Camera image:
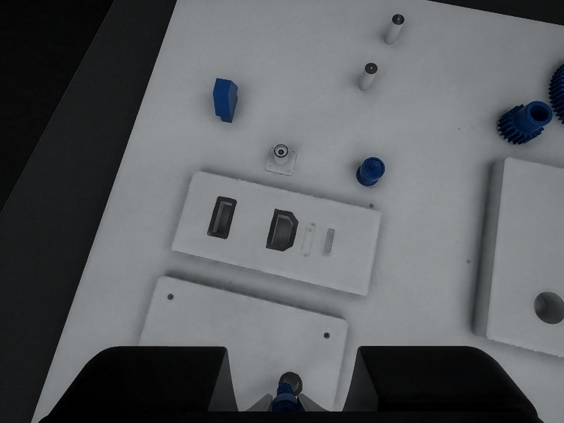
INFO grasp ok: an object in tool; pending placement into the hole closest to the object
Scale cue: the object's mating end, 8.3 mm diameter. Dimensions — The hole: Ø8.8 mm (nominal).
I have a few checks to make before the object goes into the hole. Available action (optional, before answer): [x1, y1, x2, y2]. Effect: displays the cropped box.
[230, 323, 330, 423]
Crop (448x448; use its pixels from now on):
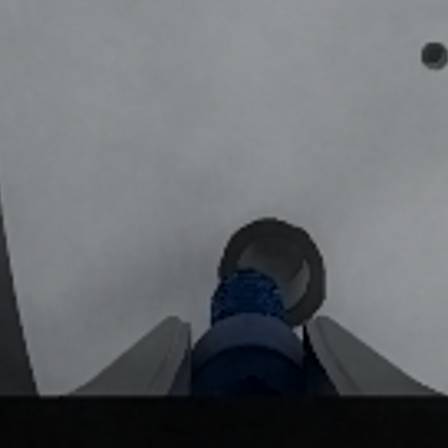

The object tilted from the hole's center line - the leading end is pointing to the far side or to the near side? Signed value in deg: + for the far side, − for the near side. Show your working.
Leading end at x=247, y=306
20 mm back along its center line: x=249, y=380
If it were straight, that would be at x=246, y=378
The difference has a component of 2.1 px to the far side
At about 11.09 px/mm, that's 2.1 / 11.09 = 0.2 mm
Its back end leans asin(0.2 / 20) = 1° that way, so its leading end points to the near side
Answer: -1

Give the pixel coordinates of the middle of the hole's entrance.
x=272, y=276

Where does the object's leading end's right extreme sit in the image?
x=284, y=305

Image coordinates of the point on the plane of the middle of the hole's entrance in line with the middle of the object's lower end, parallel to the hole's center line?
x=247, y=276
